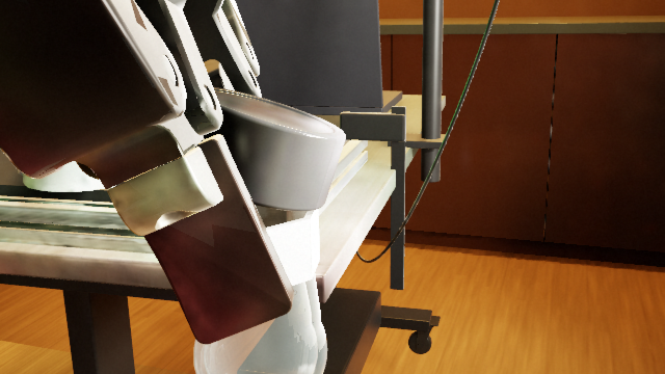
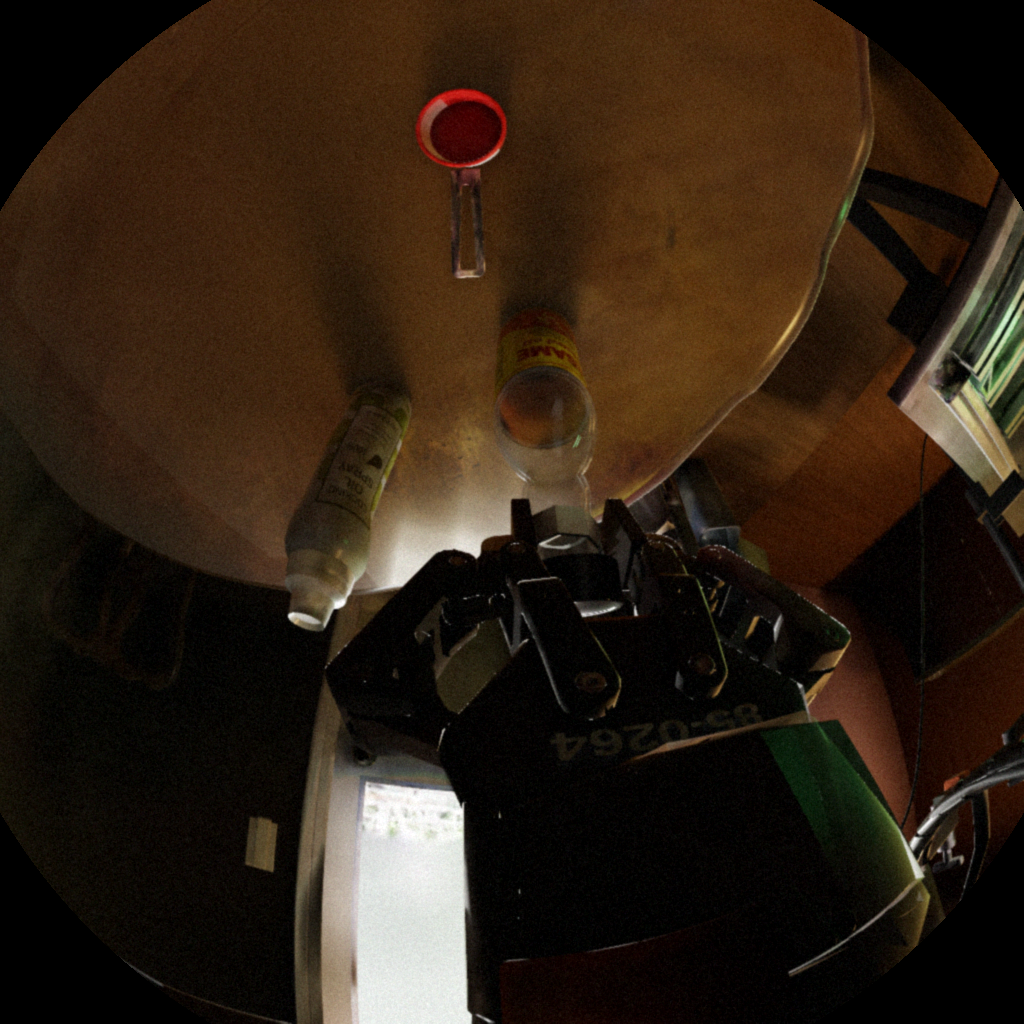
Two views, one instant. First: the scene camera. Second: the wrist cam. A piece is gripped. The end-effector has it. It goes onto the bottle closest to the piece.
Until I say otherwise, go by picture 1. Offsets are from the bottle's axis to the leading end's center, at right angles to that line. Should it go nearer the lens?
Yes
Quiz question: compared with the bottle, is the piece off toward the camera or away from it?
Away from it
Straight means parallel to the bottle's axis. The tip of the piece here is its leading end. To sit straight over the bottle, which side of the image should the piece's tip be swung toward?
Right
